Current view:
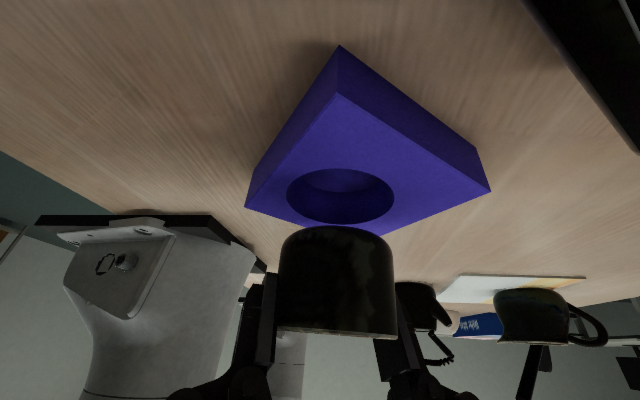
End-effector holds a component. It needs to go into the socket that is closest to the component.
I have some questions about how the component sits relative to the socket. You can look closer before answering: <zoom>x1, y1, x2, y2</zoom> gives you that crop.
<zoom>240, 80, 480, 320</zoom>
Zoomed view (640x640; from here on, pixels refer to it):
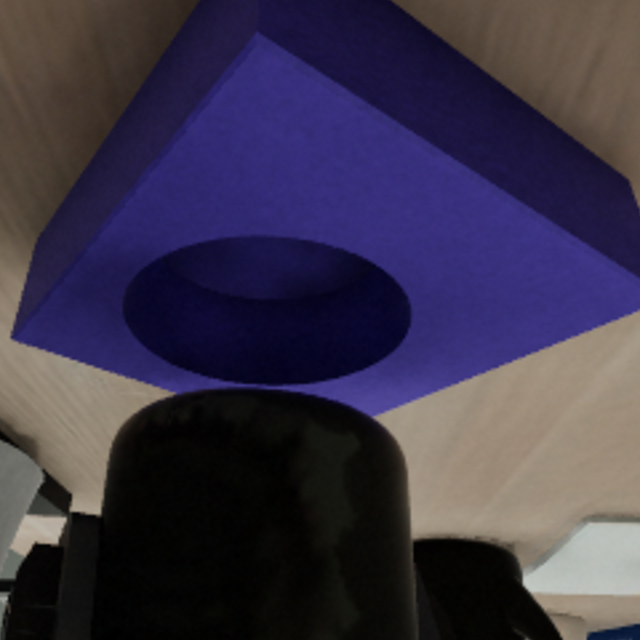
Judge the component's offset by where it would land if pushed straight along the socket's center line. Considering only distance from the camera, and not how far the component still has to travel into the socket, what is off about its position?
It is too far from the camera
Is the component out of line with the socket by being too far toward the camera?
No
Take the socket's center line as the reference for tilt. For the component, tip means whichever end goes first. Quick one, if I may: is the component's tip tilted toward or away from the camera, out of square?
Toward
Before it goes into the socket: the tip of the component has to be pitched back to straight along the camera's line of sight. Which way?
Away from the lens
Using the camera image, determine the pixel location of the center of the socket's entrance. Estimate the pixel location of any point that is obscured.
(264, 324)
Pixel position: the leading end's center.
(257, 433)
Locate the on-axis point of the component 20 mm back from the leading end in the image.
(253, 534)
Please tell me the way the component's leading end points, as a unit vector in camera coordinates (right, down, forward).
[0.07, -0.87, 0.48]
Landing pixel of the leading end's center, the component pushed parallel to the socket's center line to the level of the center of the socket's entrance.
(261, 334)
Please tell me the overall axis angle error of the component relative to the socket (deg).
1.9°
